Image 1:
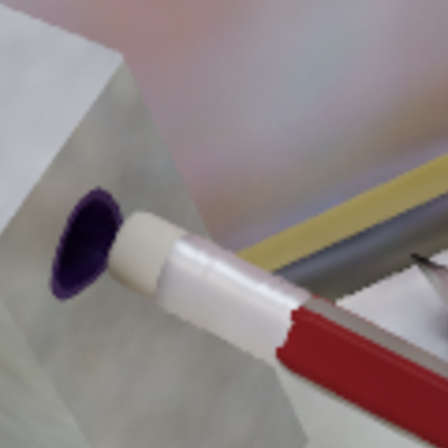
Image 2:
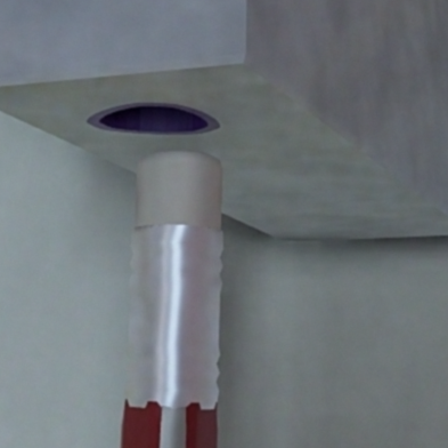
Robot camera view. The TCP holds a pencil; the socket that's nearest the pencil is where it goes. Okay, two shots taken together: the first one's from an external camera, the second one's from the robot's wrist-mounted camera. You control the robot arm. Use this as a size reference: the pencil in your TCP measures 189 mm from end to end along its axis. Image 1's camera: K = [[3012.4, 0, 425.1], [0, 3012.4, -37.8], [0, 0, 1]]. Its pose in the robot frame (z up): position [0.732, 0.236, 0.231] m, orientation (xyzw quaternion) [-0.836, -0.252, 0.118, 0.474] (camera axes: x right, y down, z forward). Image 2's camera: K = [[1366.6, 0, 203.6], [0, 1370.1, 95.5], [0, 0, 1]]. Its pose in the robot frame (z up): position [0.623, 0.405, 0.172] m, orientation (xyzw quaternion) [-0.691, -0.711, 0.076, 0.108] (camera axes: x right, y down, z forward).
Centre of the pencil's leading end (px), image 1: [126, 242]
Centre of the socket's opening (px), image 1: [87, 244]
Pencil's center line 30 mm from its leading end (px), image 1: [406, 386]
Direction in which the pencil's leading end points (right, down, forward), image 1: [-0.84, -0.37, 0.40]
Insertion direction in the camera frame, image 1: [-0.85, -0.31, 0.44]
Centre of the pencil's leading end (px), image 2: [181, 154]
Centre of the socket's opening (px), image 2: [154, 120]
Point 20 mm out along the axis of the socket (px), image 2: [145, 380]
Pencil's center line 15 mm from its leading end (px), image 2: [173, 350]
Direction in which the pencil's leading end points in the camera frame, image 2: [0.03, -0.98, 0.19]
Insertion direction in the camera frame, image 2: [0.02, -0.97, 0.26]
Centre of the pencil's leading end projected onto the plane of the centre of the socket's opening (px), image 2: [181, 121]
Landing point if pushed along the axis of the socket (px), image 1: [102, 231]

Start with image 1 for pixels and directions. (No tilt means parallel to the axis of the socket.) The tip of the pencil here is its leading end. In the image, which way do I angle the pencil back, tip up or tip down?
Tip down

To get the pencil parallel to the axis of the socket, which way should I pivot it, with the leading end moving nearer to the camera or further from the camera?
Further

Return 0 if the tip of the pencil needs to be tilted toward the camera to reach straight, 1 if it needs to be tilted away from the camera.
1

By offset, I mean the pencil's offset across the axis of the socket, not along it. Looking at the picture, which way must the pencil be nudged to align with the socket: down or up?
Down

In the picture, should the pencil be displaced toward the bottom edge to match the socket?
Yes

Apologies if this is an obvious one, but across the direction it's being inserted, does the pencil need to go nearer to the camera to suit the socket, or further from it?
nearer

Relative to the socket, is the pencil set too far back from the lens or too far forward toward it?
Too far back from the lens, 1.5 mm.
